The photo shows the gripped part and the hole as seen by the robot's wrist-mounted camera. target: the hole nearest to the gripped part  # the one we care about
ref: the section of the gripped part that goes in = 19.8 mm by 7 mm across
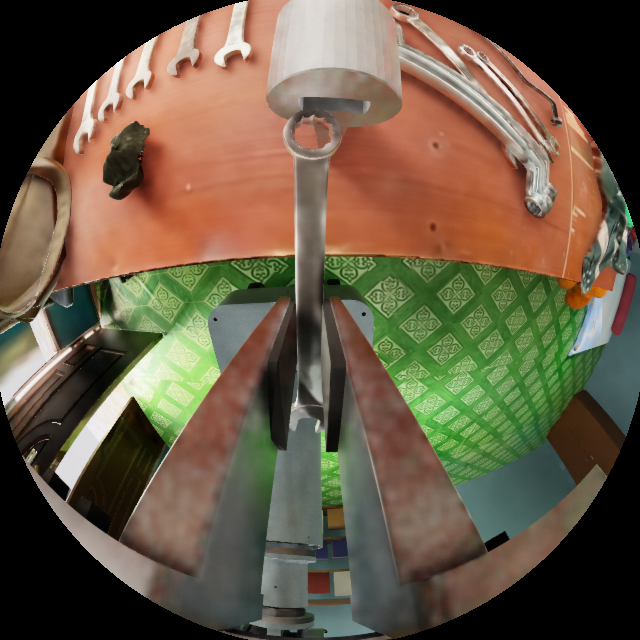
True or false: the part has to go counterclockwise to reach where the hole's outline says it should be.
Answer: True.
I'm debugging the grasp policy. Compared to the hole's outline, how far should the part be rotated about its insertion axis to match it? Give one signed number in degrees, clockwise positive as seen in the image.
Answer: -5°
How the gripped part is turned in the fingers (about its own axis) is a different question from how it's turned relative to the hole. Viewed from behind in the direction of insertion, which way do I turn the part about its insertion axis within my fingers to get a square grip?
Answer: Anticlockwise
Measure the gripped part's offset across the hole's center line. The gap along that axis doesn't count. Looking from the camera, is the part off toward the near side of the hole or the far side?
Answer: Far side
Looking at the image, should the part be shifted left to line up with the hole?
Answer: No
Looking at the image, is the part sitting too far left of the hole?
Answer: Yes
